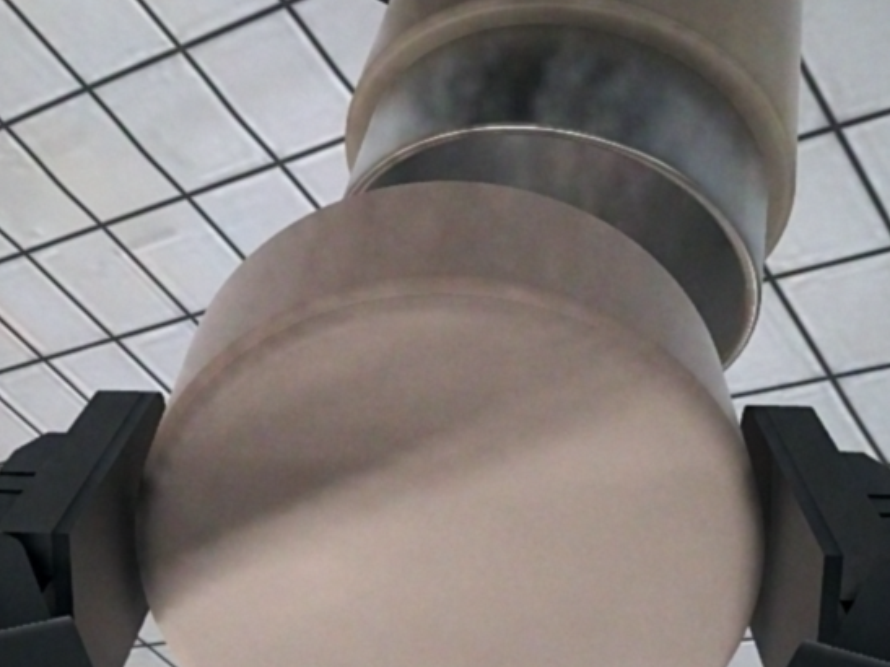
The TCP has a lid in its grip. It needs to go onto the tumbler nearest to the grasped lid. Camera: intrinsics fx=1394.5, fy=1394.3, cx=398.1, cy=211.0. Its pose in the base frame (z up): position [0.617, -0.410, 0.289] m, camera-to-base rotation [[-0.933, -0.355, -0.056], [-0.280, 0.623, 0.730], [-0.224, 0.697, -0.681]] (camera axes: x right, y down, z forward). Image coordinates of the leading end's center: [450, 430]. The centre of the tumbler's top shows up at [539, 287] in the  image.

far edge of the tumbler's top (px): [507, 412]
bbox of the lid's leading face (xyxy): [180, 179, 725, 643]
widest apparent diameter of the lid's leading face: 546 px
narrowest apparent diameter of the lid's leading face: 463 px
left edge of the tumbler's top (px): [329, 238]
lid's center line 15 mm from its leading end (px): [448, 507]
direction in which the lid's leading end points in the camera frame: [0.05, -0.41, 0.91]
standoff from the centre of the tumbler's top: 27.4 mm
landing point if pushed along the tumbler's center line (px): [492, 260]
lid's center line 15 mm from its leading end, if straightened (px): [423, 540]
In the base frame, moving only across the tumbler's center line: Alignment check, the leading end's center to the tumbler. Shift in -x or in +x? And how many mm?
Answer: 7.1 mm -x
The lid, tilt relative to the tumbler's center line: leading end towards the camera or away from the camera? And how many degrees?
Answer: 22.5° away
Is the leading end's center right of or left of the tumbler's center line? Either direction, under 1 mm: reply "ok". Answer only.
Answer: left
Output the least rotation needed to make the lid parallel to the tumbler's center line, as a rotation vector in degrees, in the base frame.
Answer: [-23, 3, 0]
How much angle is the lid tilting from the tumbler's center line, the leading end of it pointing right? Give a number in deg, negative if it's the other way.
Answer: -7.0
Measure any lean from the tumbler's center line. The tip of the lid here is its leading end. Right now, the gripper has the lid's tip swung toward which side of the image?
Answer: Left
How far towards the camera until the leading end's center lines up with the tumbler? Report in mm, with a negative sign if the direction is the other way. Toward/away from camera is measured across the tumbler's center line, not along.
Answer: -3.0
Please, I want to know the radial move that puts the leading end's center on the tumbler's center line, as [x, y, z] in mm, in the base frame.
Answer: [-7.1, 1.6, 0.0]
